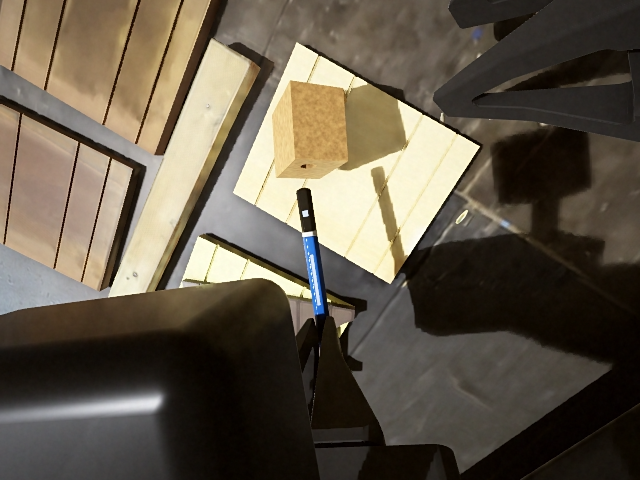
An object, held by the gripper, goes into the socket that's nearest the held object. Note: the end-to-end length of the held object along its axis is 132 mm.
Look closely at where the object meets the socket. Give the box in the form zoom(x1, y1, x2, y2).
zoom(260, 140, 360, 240)
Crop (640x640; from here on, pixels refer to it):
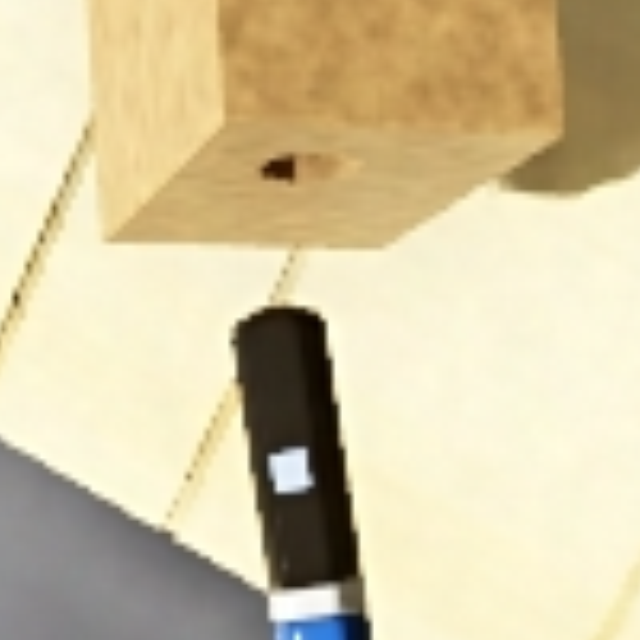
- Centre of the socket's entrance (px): (309, 168)
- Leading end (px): (274, 306)
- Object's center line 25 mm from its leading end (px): (319, 608)
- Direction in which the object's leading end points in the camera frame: [-0.15, -0.99, -0.07]
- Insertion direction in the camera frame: [-0.06, -1.00, 0.03]
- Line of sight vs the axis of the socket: 75°
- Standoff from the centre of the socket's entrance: 12 mm
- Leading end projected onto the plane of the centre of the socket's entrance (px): (265, 166)
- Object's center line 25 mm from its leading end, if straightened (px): (293, 611)
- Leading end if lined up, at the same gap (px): (318, 307)
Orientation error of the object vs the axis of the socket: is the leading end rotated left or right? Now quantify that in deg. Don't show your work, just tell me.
Left, 5°
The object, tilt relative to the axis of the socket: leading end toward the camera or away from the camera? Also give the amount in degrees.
Toward, 5°
